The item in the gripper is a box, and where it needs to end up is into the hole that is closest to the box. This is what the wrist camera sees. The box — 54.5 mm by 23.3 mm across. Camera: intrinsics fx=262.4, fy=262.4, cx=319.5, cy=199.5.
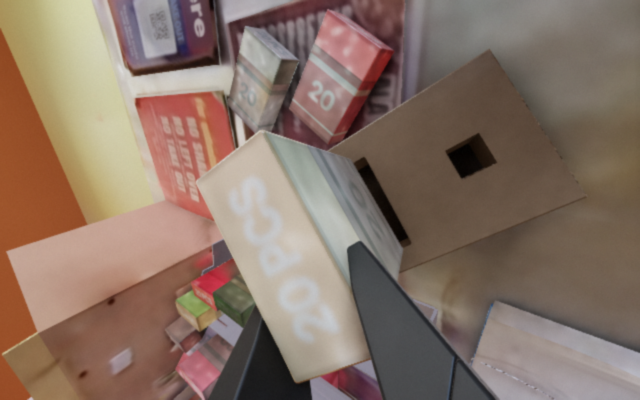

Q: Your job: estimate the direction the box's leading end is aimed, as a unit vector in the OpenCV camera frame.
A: [0.34, -0.07, 0.94]

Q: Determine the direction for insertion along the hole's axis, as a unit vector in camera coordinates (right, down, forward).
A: [0.35, -0.03, 0.94]

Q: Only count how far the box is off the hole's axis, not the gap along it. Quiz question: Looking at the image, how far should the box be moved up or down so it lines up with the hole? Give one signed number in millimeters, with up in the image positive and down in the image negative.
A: +2 mm

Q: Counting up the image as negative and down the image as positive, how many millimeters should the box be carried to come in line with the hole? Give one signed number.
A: -2 mm

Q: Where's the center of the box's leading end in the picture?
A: (357, 213)

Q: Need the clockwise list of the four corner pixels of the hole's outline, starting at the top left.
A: (329, 177), (364, 156), (412, 244), (372, 261)

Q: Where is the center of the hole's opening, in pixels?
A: (368, 208)

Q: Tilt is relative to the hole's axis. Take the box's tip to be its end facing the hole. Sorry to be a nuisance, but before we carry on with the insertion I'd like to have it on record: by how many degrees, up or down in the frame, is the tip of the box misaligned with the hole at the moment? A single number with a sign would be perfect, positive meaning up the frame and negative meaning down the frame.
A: +2°

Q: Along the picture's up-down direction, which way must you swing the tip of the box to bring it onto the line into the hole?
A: Downward

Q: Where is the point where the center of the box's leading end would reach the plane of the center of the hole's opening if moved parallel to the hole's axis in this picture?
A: (362, 212)

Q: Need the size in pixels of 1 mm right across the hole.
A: 1.7

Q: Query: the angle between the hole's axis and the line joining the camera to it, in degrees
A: 11°

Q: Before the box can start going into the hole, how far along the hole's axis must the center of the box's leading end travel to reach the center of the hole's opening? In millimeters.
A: Can't tell exactly when looking along the axis: probably 7 to 24 mm. A look from the side would help.

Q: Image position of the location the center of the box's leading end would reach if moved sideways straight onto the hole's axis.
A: (363, 210)

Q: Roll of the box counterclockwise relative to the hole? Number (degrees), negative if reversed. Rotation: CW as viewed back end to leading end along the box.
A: 2

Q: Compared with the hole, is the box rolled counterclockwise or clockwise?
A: counterclockwise
